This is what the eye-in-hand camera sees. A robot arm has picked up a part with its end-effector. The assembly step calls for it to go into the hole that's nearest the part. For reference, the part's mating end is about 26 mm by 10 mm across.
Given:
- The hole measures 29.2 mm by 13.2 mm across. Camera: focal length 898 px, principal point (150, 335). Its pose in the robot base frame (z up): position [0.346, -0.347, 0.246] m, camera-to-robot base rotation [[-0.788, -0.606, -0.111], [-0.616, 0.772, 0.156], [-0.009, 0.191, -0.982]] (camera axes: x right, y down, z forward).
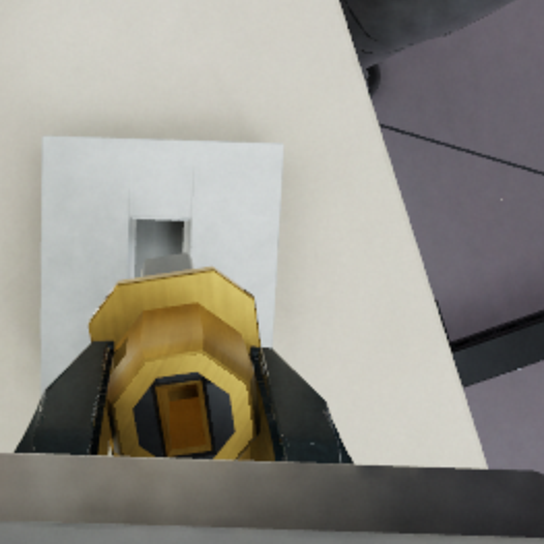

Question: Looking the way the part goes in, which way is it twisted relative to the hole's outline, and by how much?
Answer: Counterclockwise, 11°
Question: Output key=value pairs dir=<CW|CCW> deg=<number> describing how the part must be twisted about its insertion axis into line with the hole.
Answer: dir=CW deg=11
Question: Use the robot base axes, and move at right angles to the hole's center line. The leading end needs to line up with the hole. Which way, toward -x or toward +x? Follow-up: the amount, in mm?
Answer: 4.8 mm +x
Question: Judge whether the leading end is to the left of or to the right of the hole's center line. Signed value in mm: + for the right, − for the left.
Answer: 3.6
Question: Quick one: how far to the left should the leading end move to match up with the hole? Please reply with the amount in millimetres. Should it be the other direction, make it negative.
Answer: 3.6
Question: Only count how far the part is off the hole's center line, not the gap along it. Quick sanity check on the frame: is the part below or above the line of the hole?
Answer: Below
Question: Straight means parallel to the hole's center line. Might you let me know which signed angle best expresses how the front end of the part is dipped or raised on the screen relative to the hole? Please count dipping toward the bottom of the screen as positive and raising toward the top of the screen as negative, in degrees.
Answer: -5°
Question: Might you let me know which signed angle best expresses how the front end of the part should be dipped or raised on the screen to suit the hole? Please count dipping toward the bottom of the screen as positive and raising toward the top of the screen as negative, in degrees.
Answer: +5°
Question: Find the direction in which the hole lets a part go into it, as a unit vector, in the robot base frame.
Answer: [0.00, 0.00, -1.00]
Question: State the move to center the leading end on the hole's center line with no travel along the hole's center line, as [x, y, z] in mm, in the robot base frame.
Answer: [4.8, -0.3, 0.0]
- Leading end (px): (175, 316)
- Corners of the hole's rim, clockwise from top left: (130, 216), (190, 218), (185, 343), (127, 342)
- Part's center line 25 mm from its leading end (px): (178, 353)
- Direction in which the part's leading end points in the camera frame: [0.01, -0.28, 0.96]
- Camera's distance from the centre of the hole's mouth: 21.4 cm
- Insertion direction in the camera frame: [0.01, -0.19, 0.98]
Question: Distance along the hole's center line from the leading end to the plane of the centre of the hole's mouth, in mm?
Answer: Unclear from nearly end-on: roughly 15 to 37 mm. A side view would settle it.
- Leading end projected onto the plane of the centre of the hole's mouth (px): (173, 294)
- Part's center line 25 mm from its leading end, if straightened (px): (178, 341)
